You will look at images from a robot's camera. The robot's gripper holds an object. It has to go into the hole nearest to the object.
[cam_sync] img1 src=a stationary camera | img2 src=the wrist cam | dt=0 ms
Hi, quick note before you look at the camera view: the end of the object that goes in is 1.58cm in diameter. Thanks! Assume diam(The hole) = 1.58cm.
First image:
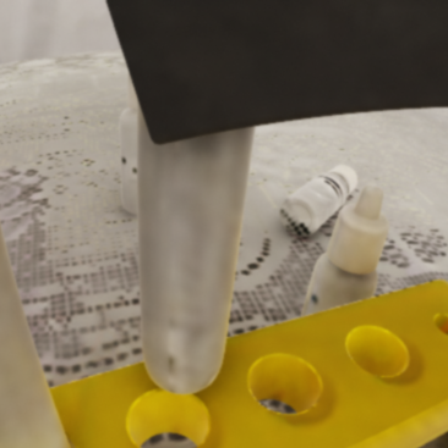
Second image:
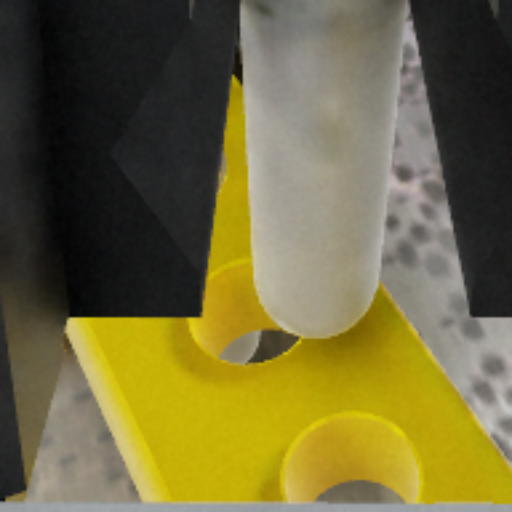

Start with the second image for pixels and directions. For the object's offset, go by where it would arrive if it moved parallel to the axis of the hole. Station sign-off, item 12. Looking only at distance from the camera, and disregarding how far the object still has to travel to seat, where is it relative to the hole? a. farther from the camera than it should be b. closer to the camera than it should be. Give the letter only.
b
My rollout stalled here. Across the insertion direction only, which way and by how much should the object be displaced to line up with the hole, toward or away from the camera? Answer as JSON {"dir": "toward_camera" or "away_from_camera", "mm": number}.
{"dir": "away_from_camera", "mm": 3.2}
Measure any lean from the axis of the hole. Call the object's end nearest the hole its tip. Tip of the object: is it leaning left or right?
Left.
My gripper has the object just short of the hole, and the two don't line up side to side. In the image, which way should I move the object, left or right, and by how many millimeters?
Left, 8.5 mm
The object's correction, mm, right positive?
-8.5 mm
